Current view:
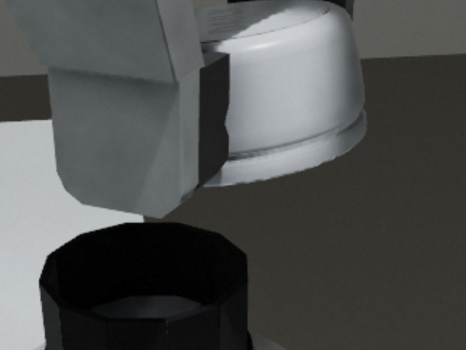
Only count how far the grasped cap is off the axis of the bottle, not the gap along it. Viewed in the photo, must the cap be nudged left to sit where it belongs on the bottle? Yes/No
Yes
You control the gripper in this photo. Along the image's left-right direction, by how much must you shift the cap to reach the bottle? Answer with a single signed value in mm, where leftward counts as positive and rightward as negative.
+15.0 mm
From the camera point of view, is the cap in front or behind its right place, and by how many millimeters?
Behind, 1.8 mm
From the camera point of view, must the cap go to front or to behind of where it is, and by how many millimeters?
To front, 1.8 mm
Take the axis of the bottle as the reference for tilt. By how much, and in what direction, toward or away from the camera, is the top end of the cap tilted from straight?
5.6° away from the camera
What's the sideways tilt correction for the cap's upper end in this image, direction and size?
Right, 7.3°
